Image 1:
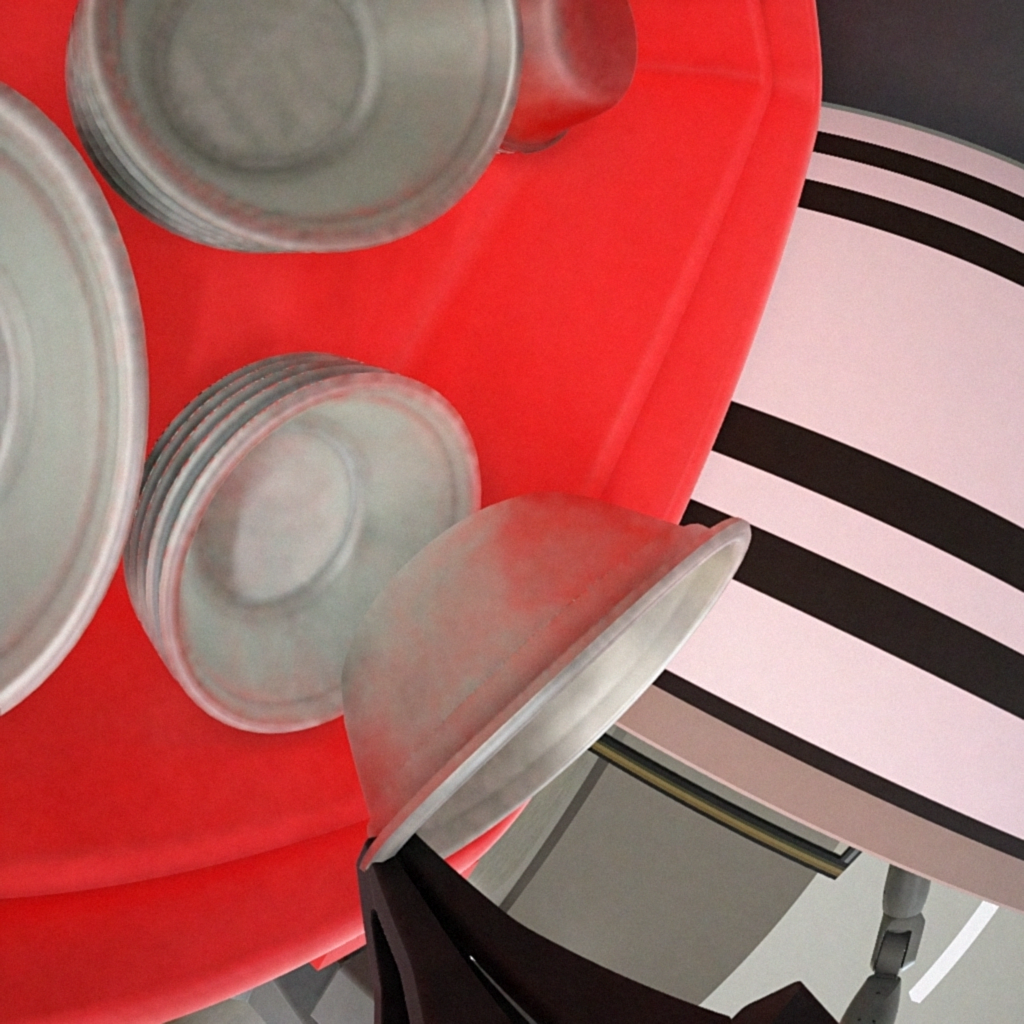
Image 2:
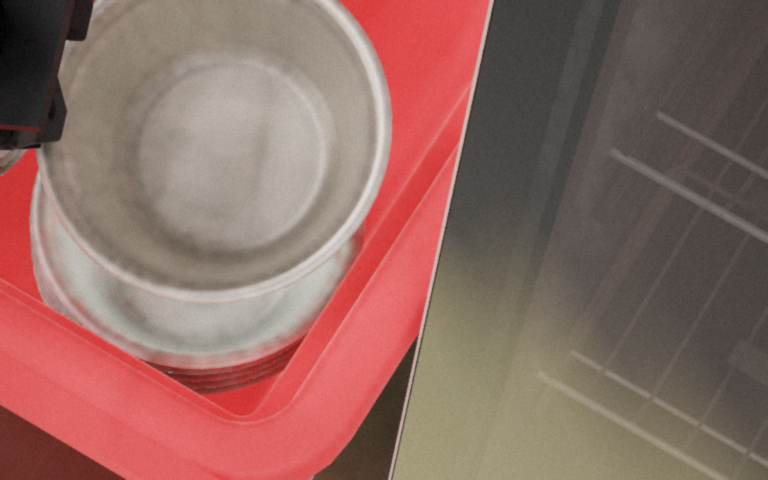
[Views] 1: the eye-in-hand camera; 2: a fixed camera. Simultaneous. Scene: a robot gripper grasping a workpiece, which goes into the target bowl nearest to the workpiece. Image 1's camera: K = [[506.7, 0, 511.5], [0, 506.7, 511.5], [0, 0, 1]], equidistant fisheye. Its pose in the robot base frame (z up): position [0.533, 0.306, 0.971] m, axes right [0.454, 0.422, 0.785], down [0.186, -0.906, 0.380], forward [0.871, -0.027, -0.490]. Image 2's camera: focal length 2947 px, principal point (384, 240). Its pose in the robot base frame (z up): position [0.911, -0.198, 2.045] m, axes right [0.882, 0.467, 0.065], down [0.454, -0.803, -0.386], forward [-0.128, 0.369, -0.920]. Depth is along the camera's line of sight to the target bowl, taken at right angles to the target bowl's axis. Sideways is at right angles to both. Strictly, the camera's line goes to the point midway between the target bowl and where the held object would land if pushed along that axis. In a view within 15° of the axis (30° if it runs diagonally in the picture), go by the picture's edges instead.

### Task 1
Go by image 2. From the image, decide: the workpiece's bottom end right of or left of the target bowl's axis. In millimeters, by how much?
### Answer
11.3 mm right
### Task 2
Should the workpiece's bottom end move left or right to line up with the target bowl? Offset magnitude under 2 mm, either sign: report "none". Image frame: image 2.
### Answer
left
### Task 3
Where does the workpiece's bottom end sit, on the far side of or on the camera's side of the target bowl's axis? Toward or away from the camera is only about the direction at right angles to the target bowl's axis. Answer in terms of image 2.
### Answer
far side
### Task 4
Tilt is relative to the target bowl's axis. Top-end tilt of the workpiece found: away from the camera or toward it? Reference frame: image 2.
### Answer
The top end is tilted 12.1° toward the camera.
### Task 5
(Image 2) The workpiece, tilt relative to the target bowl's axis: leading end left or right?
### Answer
right
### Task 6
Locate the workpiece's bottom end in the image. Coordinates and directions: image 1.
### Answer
(463, 605)
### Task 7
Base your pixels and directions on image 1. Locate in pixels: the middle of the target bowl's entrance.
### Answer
(353, 575)
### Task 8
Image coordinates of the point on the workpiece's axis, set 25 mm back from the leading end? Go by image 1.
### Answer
(514, 658)
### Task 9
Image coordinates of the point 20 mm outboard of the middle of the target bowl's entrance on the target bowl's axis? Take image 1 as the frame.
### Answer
(388, 601)
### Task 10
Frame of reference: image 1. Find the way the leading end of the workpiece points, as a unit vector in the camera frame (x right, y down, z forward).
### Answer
[-0.65, -0.59, 0.48]
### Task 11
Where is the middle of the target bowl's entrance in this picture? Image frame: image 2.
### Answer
(200, 210)
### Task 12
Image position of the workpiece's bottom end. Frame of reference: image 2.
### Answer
(228, 154)
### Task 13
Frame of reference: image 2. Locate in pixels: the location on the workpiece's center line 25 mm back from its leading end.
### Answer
(221, 142)
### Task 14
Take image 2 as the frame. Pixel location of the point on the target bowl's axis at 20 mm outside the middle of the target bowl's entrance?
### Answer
(200, 192)
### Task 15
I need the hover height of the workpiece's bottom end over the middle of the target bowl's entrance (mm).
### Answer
44.2
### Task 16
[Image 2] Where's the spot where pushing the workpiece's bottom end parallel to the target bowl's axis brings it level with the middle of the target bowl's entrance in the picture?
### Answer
(226, 195)
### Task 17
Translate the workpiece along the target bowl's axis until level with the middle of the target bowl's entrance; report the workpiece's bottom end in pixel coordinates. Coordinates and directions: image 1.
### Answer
(377, 548)
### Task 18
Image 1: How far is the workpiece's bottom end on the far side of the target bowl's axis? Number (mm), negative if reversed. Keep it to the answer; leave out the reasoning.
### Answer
2.5
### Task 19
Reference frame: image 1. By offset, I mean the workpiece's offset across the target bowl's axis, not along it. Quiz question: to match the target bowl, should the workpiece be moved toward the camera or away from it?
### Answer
Toward it
